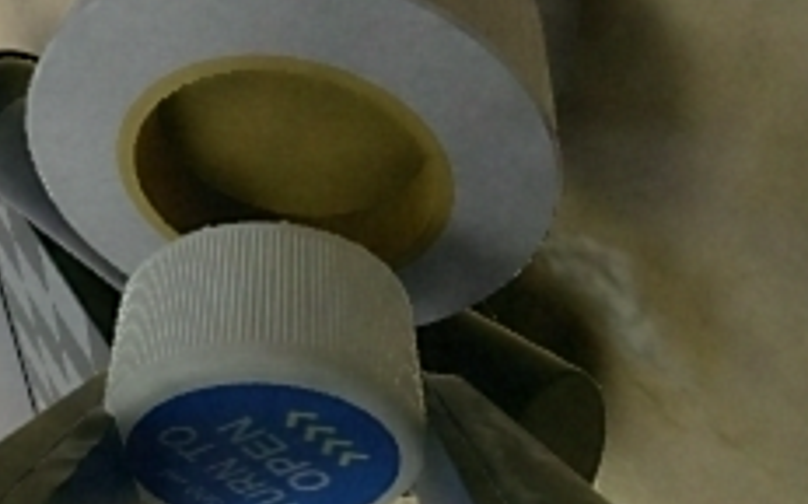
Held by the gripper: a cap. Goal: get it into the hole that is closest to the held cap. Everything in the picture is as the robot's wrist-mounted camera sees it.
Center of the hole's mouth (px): [279, 184]
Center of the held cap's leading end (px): [265, 318]
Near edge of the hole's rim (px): [299, 73]
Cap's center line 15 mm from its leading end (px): [262, 459]
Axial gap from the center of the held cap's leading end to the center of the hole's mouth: 8.2 mm
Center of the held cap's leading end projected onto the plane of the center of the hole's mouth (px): [277, 254]
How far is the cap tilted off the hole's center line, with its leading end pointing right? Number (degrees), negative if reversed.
-7
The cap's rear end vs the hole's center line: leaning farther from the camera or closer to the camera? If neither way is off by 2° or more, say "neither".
Closer
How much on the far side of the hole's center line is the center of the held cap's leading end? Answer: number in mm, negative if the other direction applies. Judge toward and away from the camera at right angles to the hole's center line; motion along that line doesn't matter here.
11.7
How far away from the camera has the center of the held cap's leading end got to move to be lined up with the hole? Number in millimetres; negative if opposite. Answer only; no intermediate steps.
-11.7
